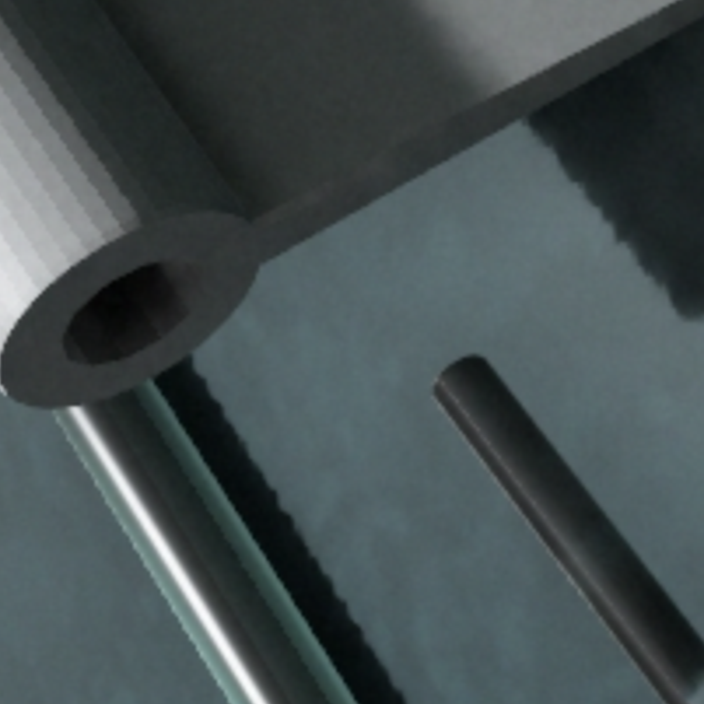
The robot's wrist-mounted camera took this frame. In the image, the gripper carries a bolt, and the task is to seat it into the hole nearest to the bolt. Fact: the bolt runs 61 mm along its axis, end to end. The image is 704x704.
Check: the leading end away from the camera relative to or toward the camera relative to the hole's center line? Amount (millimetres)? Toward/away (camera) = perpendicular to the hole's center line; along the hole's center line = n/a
away, 12.1 mm

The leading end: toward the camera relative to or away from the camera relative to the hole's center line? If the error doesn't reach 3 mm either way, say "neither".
away

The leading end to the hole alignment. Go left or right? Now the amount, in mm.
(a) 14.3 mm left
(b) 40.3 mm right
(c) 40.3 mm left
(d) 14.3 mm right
a

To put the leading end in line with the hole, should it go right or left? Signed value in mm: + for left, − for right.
14.3

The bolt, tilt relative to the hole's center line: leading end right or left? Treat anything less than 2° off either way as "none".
none

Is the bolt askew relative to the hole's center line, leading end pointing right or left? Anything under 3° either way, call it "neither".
neither

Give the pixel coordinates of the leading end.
(454, 371)

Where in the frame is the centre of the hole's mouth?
(134, 313)

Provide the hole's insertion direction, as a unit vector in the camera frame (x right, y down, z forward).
[-0.58, -0.74, 0.33]

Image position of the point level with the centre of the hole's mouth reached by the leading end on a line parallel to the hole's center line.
(368, 255)

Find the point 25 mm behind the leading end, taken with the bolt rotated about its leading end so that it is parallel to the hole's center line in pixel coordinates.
(678, 674)
